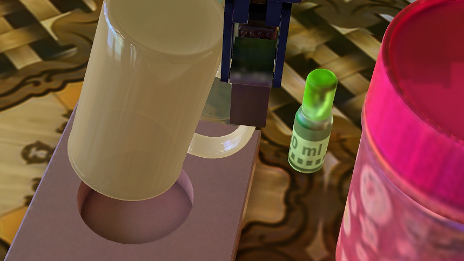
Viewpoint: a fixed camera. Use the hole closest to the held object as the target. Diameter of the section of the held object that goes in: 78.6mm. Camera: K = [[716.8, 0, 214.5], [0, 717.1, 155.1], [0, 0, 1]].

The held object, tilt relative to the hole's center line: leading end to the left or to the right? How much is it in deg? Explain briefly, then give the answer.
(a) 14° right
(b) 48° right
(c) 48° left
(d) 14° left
Leading end at [125, 152]
50 mm back along its center line: [140, 105]
If it were straight, that would be at [121, 101]
The difference has a component of 19.0 px to the right
At about 1.6 px/mm, that's 19.0 / 1.6 = 11.9 mm
Its back end leans asin(11.9 / 50) = 14° that way, so its leading end points to the left
=> d

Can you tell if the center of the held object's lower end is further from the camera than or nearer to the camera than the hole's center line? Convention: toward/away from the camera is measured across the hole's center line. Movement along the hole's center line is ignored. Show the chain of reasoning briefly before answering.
Leading end at [125, 152], hole at [135, 195]
Gap along the axis ≈ 29.3 mm
Pushed straight in, it lands at [128, 179]
Its miss has a component of 16.5 px further from the camera
Scale that way ≈ 1.12 px/mm
Offset = 16.5 / 1.12 = 14.7 mm
=> further

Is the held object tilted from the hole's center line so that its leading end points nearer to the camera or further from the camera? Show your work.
Leading end at [125, 152]
50 mm back along its center line: [140, 105]
If it were straight, that would be at [121, 101]
The difference has a component of 3.9 px nearer to the camera
At about 1.14 px/mm, that's 3.9 / 1.14 = 3.4 mm
Its back end leans asin(3.4 / 50) = 4° that way, so its leading end points further from the camera
=> further
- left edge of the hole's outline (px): [76, 200]
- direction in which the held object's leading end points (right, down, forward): [-0.28, 0.59, 0.76]
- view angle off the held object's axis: 39°
